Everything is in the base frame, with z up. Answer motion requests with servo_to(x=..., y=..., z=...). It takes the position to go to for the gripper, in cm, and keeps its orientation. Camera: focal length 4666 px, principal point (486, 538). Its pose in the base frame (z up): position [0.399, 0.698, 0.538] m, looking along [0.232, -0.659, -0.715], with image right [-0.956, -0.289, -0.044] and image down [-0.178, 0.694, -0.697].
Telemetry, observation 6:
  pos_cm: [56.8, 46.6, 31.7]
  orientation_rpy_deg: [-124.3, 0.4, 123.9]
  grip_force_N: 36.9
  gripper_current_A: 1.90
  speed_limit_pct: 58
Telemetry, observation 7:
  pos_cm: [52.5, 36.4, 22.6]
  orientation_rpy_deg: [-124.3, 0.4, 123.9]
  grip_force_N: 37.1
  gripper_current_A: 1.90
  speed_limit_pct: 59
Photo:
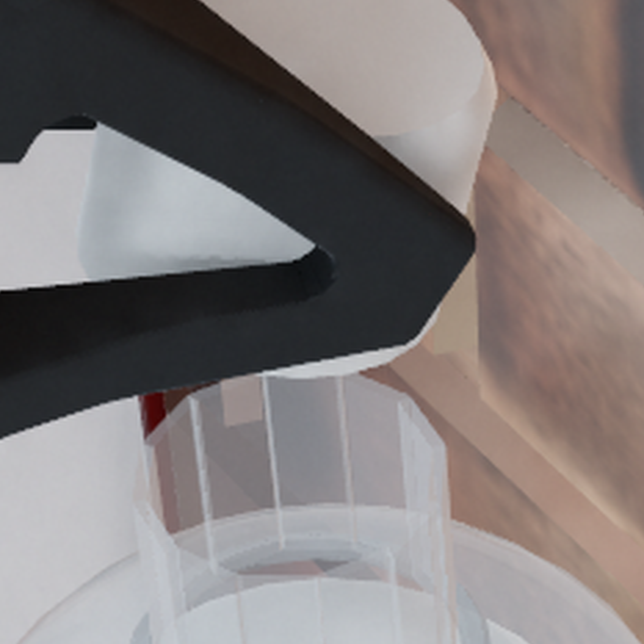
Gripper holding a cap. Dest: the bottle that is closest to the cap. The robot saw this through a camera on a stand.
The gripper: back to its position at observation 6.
servo_to(x=56.8, y=46.6, z=31.7)
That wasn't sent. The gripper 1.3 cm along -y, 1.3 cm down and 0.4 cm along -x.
servo_to(x=52.1, y=35.1, z=21.3)
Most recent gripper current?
1.90 A
